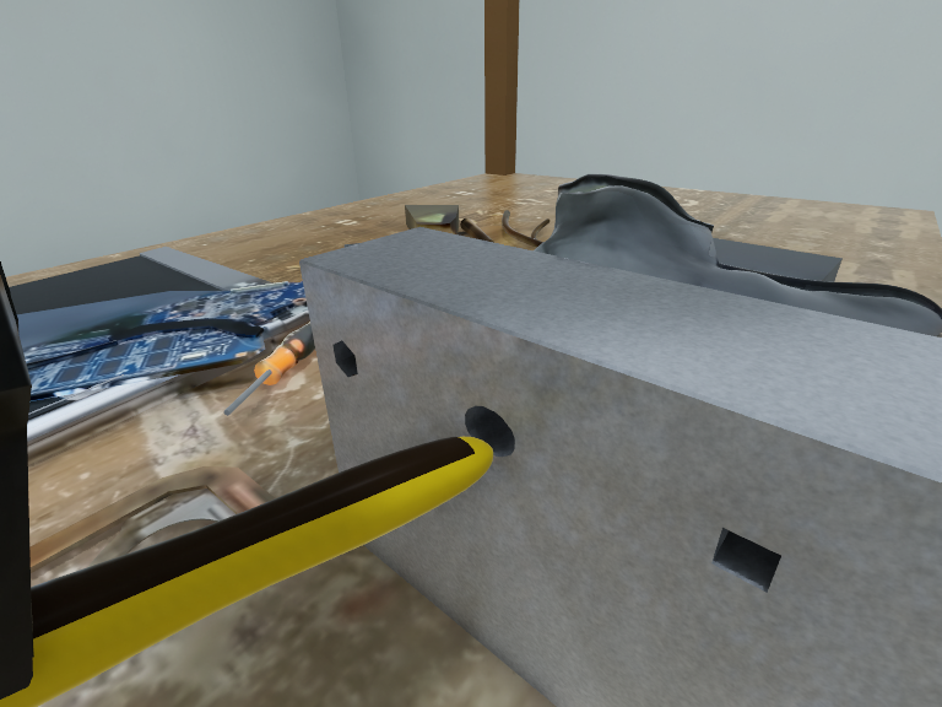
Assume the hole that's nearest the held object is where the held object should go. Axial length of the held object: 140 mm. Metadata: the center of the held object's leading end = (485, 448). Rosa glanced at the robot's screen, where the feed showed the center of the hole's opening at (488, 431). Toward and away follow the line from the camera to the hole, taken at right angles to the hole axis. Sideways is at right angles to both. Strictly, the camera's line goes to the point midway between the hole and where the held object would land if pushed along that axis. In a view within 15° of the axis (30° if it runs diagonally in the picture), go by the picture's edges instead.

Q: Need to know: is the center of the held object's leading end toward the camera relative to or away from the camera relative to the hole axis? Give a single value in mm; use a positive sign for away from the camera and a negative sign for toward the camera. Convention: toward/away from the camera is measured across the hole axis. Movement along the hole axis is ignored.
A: -2.0
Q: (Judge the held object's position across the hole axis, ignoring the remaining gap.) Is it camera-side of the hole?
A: Yes.
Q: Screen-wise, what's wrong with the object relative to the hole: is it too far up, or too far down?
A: It's too far down on the screen.
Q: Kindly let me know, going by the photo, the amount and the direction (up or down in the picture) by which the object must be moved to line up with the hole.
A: Up, 2.2 mm
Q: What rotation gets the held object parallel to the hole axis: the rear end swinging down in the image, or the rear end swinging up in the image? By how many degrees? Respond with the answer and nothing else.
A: down, 11°
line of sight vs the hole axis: 52°
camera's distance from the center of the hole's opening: 9.5 cm
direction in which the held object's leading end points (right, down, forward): [0.73, -0.18, 0.66]
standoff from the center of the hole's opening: 4.5 mm
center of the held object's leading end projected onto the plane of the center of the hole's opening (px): (501, 437)
